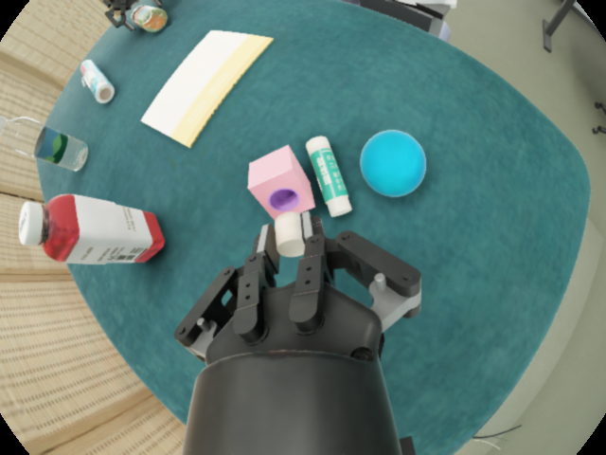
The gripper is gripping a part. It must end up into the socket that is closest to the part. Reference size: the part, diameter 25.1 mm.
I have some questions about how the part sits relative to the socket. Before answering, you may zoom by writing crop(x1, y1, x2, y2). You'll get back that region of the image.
crop(220, 160, 340, 280)
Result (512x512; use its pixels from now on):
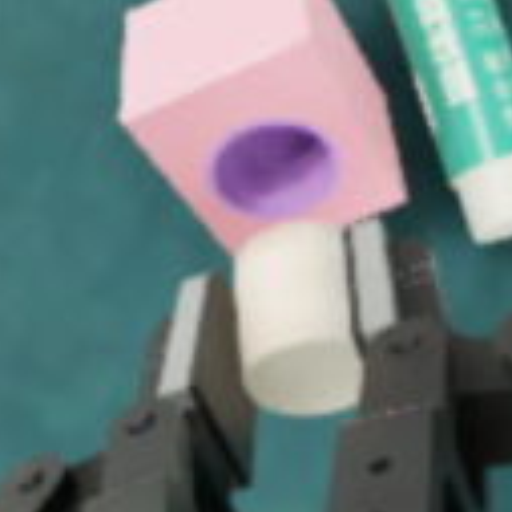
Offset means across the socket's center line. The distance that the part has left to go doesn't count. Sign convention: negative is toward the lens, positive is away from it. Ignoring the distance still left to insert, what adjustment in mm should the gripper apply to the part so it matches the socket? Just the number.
4
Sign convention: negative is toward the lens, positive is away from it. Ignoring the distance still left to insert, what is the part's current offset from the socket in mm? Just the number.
-4
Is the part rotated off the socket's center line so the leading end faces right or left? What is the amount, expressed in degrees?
0°
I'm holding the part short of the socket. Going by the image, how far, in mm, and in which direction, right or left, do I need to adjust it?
3 mm, left
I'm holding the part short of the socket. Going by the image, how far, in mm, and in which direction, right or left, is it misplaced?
3 mm, right
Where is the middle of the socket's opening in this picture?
[274, 170]
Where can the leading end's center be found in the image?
[300, 265]
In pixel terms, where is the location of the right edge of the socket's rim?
[334, 163]
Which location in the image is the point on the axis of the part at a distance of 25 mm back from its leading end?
[314, 375]
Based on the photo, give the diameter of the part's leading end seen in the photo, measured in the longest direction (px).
132 px
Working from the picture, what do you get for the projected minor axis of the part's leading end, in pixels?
84 px
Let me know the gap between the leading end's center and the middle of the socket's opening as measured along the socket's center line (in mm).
30 mm
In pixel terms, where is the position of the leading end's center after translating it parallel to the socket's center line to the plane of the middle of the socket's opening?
[287, 156]
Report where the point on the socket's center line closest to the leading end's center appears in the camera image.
[285, 279]
